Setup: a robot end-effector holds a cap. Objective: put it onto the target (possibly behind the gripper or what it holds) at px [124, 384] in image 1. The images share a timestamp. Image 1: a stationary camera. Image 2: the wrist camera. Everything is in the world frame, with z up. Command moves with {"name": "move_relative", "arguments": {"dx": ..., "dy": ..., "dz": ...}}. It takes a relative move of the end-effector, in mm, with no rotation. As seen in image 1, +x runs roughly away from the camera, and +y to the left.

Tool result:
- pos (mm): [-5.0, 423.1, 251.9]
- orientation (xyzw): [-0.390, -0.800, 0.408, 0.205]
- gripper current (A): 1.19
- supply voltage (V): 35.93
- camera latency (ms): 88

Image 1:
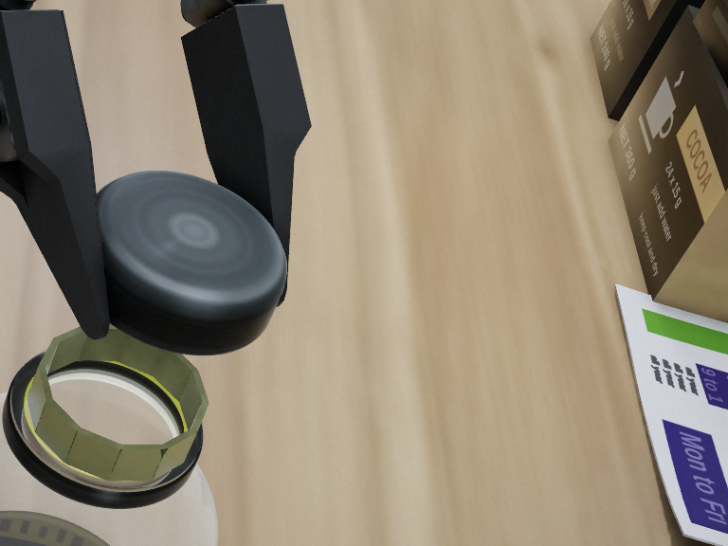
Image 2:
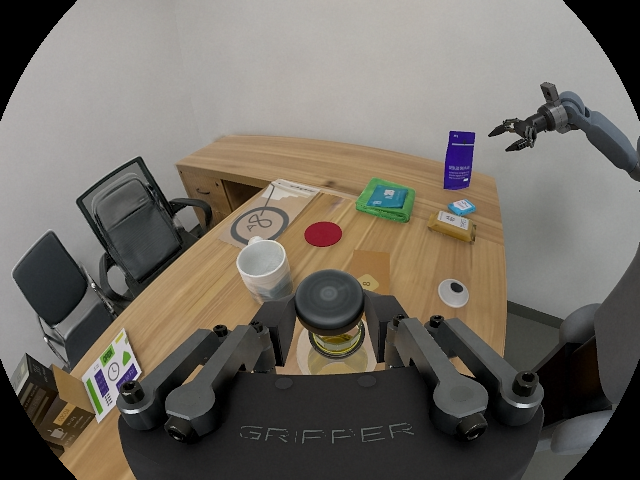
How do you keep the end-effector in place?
{"name": "move_relative", "arguments": {"dx": 0.0, "dy": 0.0, "dz": 0.0}}

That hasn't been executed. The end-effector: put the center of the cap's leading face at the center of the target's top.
{"name": "move_relative", "arguments": {"dx": -4.3, "dy": 1.6, "dz": -26.3}}
